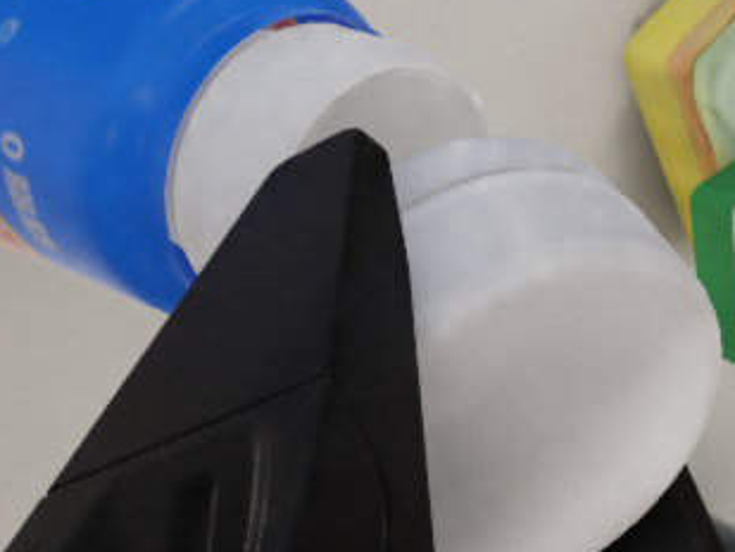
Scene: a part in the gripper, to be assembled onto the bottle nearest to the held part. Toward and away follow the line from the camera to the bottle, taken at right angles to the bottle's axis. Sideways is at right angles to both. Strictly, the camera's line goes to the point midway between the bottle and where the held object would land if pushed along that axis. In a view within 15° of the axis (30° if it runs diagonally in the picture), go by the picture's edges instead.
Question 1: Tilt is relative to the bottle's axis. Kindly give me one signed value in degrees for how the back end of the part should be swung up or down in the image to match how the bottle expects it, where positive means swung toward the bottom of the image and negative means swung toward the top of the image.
-19°

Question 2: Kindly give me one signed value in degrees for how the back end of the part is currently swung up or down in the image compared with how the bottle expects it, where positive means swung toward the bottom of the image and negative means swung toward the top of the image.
+19°

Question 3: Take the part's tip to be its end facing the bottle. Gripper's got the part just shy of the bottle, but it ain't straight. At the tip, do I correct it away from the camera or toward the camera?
Toward

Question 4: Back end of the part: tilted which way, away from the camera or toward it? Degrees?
Toward the camera, 7°

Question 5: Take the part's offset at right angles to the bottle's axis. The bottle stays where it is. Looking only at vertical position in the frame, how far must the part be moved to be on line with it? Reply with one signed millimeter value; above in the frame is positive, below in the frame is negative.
+7.8 mm

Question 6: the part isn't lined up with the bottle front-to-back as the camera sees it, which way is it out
forward, toward the camera

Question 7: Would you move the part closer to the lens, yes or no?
No

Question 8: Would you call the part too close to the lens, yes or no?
Yes
